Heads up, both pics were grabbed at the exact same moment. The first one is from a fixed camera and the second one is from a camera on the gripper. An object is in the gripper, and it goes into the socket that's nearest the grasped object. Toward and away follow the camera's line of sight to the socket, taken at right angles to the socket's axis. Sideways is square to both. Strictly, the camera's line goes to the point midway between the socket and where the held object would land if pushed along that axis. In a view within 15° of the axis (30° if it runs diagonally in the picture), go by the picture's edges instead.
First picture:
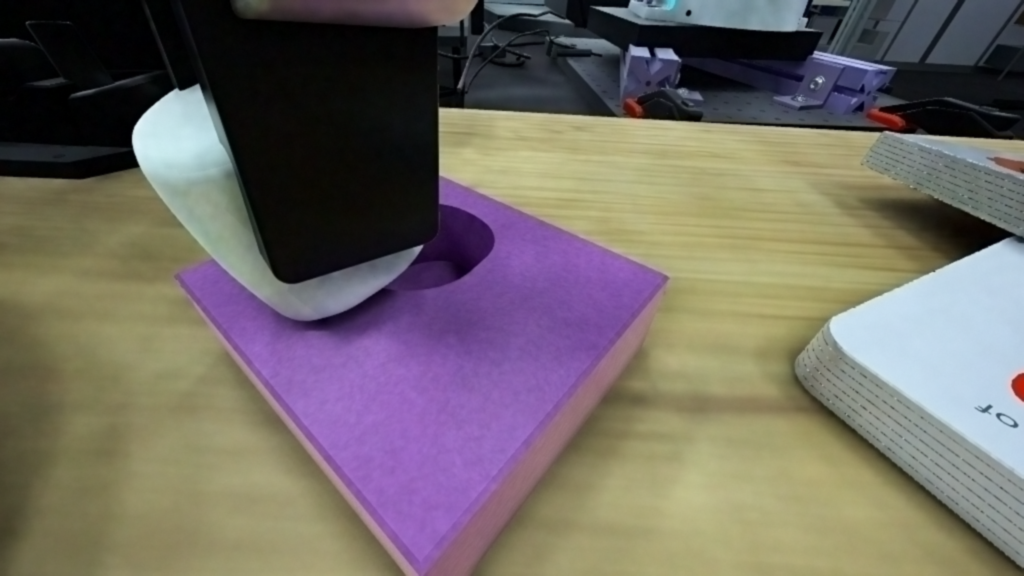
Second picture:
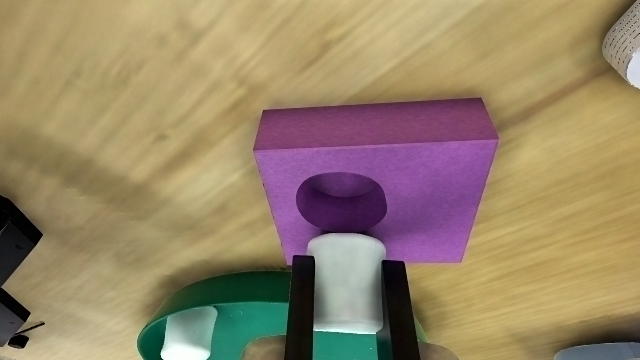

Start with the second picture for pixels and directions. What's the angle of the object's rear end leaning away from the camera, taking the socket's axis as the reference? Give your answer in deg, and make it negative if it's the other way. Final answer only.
17
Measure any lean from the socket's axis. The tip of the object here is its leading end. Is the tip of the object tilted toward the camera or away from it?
toward
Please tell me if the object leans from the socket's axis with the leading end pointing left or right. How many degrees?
1° right
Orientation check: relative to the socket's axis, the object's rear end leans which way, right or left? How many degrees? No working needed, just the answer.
1° left
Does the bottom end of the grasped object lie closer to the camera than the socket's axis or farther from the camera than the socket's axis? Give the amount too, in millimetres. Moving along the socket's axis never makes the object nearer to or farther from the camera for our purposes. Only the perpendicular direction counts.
16 mm farther
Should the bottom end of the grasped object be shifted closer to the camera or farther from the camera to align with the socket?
Closer
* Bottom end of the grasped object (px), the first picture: (353, 258)
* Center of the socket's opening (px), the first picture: (420, 240)
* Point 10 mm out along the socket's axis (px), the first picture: (414, 197)
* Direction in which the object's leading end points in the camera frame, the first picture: [0.17, 0.61, 0.78]
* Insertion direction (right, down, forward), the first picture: [-0.04, 0.76, 0.65]
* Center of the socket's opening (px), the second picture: (340, 205)
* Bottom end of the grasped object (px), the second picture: (346, 242)
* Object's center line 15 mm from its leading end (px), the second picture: (345, 285)
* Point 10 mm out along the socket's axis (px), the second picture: (340, 229)
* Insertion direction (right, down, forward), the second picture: [0.05, -0.72, 0.69]
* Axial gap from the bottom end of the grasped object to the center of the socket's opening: 4 mm
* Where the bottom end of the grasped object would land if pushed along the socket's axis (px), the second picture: (346, 233)
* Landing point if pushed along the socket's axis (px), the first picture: (358, 276)
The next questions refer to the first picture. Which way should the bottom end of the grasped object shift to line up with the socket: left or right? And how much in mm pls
13 mm right
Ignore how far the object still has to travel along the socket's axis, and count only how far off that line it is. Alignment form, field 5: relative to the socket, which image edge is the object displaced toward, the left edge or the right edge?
Left edge
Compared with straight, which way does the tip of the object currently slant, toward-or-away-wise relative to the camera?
Away from the camera
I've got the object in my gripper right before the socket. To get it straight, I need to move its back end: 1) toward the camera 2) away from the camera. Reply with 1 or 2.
2
